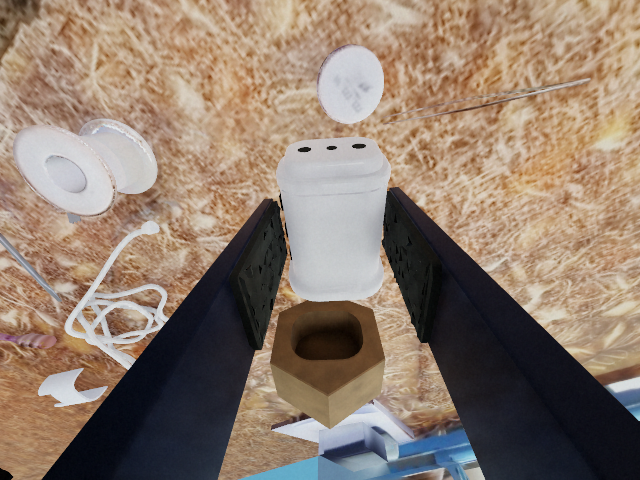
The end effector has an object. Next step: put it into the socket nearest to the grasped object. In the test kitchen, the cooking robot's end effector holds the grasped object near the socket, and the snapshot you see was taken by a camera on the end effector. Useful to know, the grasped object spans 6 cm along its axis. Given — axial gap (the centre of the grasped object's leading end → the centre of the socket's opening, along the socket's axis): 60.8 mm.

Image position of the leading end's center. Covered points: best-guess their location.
(335, 272)
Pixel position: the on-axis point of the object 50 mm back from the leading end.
(332, 175)
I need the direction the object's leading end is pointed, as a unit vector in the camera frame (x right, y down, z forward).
[0.06, 0.77, 0.64]
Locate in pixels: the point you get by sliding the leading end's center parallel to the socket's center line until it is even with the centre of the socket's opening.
(336, 351)
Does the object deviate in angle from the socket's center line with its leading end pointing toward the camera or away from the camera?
Away
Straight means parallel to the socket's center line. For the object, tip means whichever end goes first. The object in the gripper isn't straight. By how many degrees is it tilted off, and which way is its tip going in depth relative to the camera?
9°, tip away from the camera
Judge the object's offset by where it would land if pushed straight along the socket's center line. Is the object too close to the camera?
Yes.
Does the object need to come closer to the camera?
No.
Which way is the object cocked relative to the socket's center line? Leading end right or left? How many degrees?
Right, 1 deg
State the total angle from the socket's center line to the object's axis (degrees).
9 deg
